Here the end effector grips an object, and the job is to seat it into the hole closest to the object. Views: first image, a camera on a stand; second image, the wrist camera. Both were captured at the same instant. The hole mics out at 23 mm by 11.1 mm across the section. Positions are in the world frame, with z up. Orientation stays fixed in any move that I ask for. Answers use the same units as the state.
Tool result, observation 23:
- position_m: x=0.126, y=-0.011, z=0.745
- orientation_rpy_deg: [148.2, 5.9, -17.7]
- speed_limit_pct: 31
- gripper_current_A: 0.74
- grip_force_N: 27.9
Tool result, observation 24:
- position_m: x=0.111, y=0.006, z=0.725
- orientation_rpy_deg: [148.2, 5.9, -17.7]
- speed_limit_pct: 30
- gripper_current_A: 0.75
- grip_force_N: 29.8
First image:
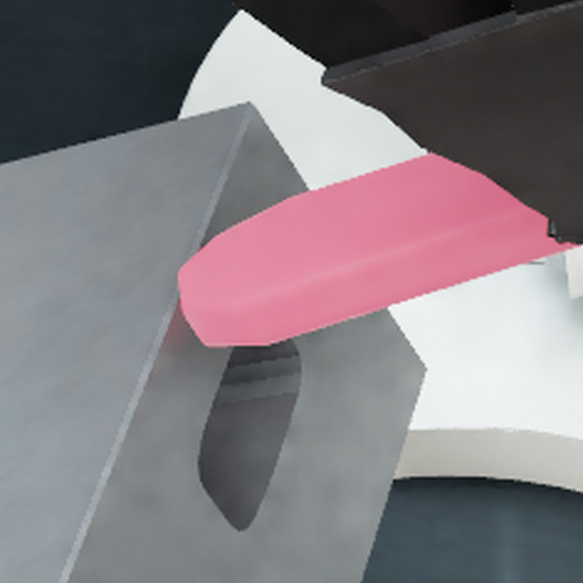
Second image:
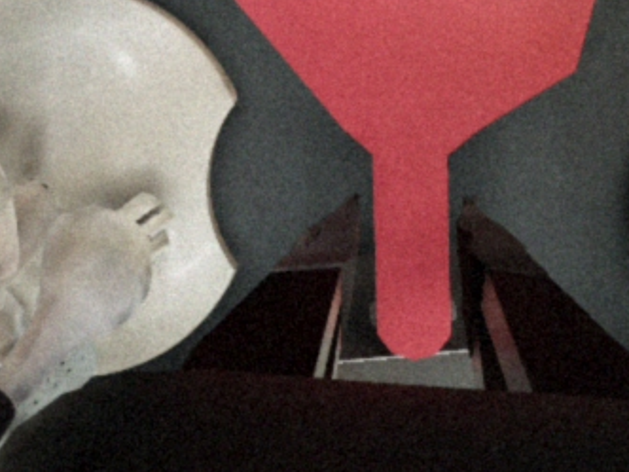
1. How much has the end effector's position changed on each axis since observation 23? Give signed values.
x=-0.015, y=0.017, z=-0.020
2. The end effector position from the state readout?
x=0.111, y=0.006, z=0.725
